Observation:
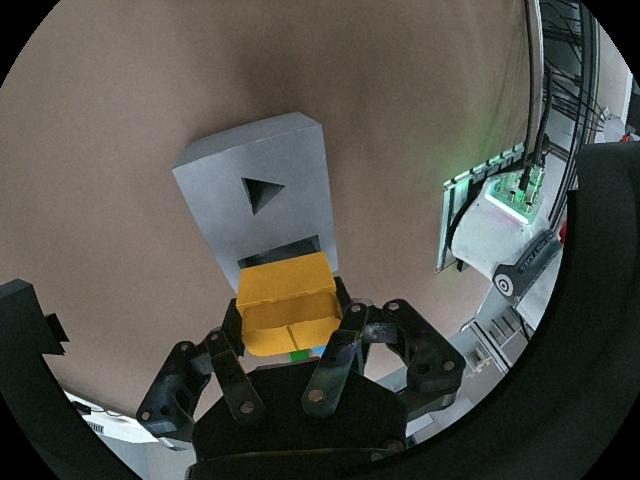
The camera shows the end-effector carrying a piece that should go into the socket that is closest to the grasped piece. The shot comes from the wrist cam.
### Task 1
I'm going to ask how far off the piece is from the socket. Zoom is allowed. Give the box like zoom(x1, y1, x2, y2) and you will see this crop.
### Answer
zoom(170, 170, 370, 370)
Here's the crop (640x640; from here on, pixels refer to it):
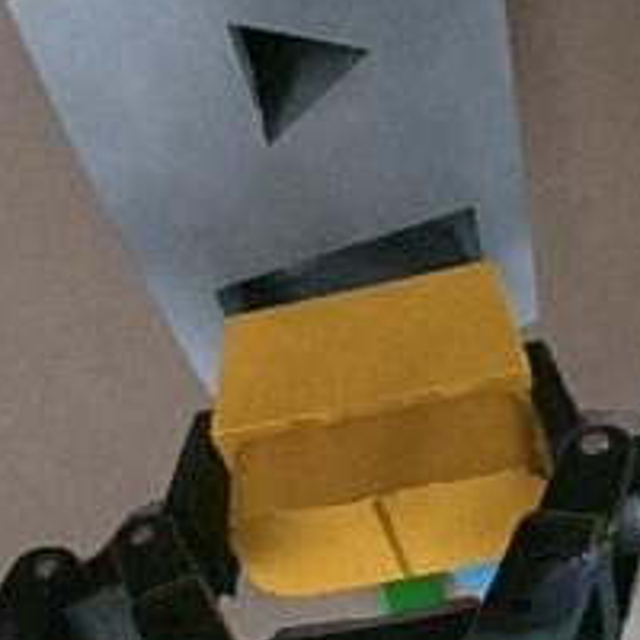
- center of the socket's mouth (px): [359, 297]
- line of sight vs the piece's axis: 40°
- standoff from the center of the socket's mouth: 16 mm
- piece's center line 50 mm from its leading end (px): [390, 511]
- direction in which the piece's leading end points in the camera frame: [-0.16, -0.52, 0.84]

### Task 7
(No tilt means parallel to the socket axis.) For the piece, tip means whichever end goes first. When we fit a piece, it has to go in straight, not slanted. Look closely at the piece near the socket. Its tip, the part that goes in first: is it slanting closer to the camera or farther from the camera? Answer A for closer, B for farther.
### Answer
B
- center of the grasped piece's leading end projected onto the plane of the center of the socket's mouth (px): [358, 296]
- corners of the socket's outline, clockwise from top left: [212, 290], [473, 205], [490, 301], [258, 379]
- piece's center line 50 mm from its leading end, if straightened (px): [437, 520]
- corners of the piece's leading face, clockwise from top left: [225, 316], [493, 258], [512, 360], [269, 412]
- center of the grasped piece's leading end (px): [373, 341]
